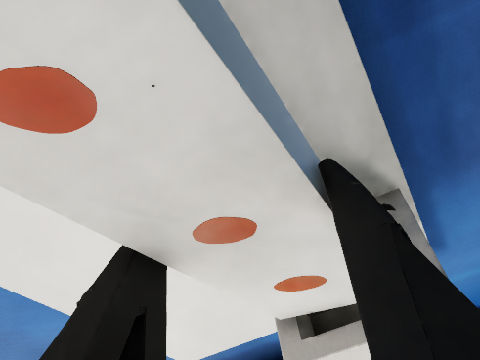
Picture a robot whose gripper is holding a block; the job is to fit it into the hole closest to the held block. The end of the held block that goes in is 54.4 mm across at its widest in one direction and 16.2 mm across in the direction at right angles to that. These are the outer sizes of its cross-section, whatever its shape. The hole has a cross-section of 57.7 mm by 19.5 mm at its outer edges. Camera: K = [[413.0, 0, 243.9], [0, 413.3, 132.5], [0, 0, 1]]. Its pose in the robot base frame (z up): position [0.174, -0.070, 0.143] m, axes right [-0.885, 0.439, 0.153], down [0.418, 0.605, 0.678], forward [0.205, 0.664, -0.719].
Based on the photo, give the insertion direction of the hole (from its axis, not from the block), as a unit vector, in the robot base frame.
[0.00, 1.00, 0.00]
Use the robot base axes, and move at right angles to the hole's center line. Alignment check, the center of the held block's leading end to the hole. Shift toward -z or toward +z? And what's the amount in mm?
+z, 4.5 mm
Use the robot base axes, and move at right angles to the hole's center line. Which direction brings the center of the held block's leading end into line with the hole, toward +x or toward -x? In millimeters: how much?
-x, 6.8 mm
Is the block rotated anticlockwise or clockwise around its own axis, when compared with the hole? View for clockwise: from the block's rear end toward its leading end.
Clockwise
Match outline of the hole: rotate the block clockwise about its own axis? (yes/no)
No
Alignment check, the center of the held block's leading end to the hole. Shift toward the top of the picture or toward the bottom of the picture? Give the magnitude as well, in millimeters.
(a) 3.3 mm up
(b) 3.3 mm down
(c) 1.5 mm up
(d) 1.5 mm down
b
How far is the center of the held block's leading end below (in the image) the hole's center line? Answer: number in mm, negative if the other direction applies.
-3.3
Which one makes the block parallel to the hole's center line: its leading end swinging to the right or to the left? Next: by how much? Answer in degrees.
Right, 0.7°
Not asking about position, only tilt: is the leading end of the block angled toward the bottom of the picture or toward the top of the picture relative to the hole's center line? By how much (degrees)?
Up, 7.4°
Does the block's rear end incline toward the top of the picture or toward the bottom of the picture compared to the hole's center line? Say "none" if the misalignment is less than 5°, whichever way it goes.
Down
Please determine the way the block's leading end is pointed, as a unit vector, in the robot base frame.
[-0.01, 0.99, -0.13]
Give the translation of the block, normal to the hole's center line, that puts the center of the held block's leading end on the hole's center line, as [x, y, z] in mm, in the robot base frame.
[-6.8, 0.0, 4.5]
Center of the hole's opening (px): (351, 300)
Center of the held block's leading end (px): (330, 290)
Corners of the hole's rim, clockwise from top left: (291, 300), (401, 260), (419, 299), (301, 340)
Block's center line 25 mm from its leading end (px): (315, 277)
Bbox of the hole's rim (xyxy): [291, 260, 419, 340]
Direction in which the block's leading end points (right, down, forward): [0.43, 0.51, 0.75]
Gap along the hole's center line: 7.3 mm
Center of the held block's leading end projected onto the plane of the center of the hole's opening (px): (335, 295)
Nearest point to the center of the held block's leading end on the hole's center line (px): (347, 294)
